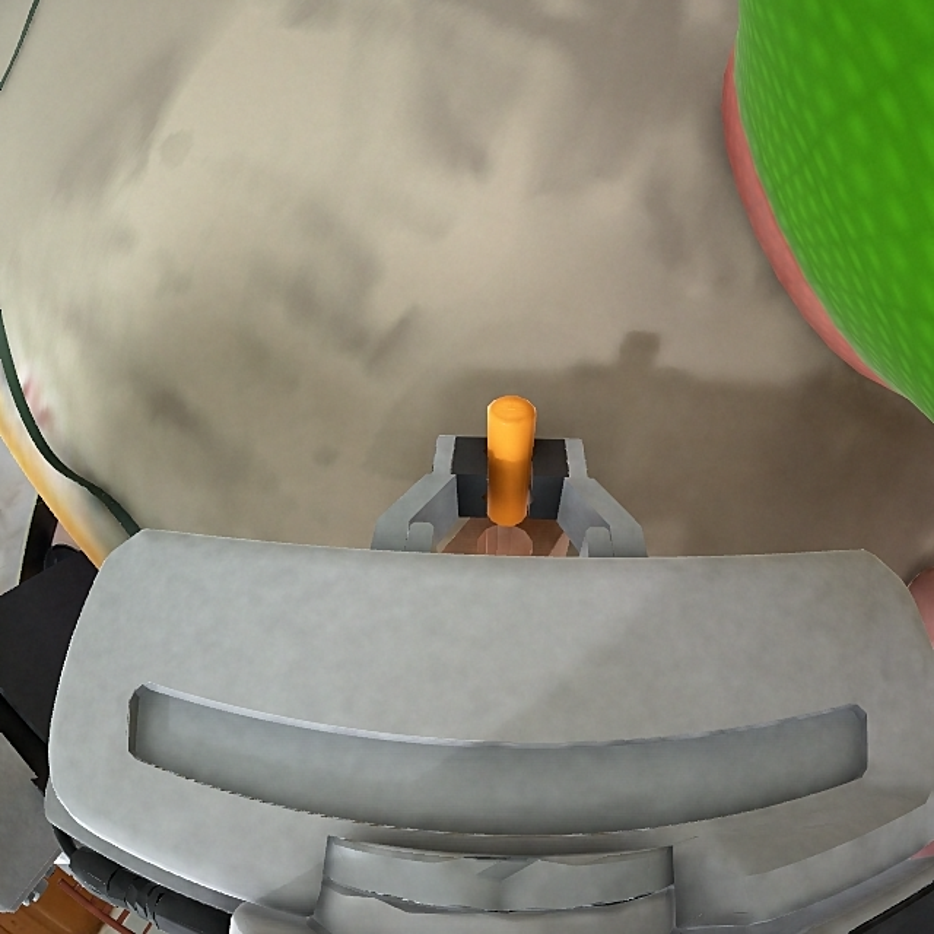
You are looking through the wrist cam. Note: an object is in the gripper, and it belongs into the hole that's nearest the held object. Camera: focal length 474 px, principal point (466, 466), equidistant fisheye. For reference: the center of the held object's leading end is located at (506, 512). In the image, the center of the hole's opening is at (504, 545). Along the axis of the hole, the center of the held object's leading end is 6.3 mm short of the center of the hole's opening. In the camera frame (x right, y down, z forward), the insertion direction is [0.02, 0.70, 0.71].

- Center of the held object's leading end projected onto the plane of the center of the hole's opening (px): (505, 524)
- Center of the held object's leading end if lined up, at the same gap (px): (505, 534)
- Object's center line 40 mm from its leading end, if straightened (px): (512, 416)
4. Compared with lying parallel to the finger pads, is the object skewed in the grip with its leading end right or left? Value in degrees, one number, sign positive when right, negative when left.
0
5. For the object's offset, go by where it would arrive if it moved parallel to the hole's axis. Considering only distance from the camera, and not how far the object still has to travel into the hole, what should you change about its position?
Move it closer to the camera
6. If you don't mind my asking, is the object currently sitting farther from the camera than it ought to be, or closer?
farther
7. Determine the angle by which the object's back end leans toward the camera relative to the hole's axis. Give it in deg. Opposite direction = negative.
1
